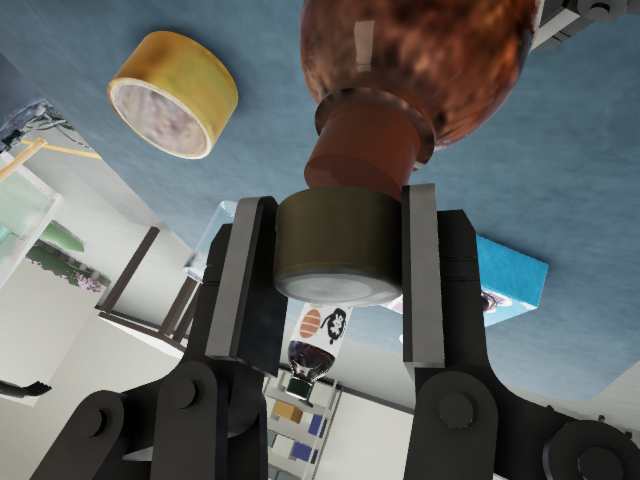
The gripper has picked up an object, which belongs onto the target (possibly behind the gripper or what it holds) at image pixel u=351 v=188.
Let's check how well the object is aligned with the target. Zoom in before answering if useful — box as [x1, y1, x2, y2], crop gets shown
[270, 100, 490, 320]
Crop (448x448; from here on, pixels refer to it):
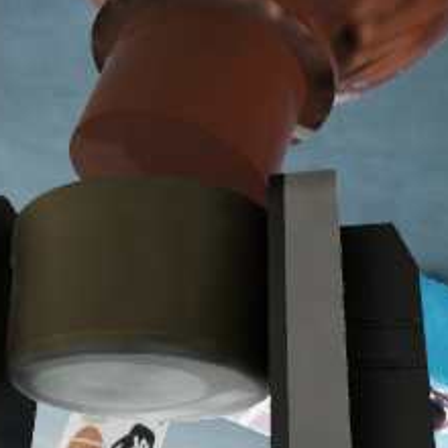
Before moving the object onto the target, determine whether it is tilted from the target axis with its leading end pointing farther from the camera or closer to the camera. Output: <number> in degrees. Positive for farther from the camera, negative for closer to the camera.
-1
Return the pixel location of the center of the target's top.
[166, 180]
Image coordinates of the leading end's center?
[146, 240]
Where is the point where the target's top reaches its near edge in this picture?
[189, 120]
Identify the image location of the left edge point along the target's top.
[68, 142]
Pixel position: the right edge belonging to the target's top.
[265, 218]
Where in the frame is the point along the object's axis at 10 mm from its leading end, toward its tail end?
[143, 321]
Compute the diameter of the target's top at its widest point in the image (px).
211
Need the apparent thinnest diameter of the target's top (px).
114
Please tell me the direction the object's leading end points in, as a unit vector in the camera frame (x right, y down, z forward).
[0.06, -0.92, 0.39]
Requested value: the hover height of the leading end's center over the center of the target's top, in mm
8.5
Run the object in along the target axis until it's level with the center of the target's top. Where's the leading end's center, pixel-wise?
[169, 181]
